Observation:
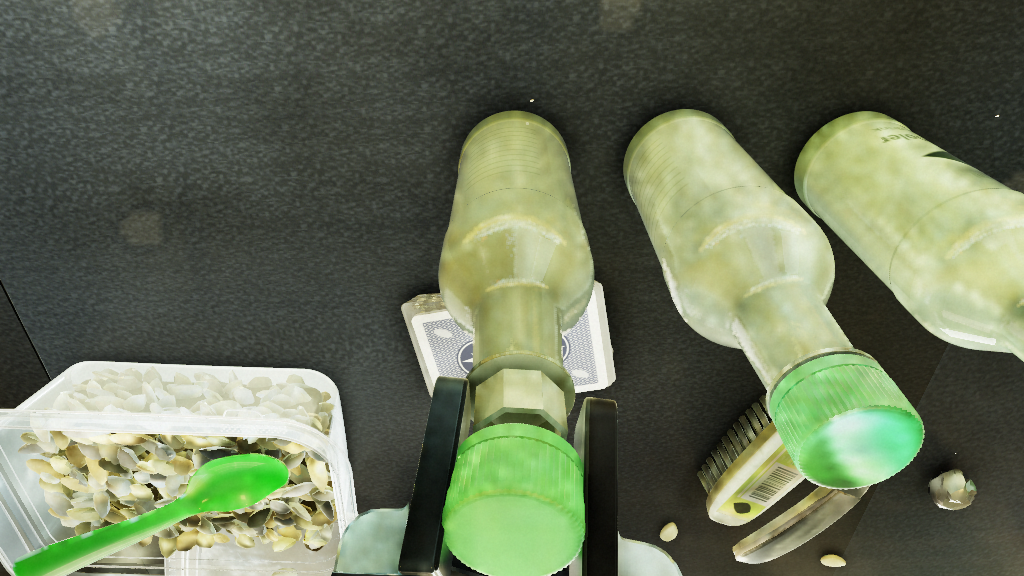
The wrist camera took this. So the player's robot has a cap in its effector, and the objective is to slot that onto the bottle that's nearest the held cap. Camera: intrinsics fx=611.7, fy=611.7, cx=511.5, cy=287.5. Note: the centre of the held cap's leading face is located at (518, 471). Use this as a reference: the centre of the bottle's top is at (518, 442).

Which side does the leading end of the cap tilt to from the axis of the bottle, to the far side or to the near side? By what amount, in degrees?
2° to the far side
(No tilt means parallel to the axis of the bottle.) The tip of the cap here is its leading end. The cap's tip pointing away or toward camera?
away
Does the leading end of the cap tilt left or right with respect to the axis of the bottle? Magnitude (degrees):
5° right
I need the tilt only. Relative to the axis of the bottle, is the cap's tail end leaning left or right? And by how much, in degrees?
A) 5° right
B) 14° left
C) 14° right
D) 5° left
D
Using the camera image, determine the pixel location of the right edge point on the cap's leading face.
(583, 474)
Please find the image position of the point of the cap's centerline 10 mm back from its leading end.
(514, 512)
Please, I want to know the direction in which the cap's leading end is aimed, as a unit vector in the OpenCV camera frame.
[0.08, -0.51, 0.86]
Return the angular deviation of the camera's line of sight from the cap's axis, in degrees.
47
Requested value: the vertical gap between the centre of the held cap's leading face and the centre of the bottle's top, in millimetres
8
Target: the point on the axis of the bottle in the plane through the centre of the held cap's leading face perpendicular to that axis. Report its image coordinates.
(519, 471)
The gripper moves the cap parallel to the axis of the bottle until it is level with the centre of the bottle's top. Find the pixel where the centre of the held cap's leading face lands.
(517, 442)
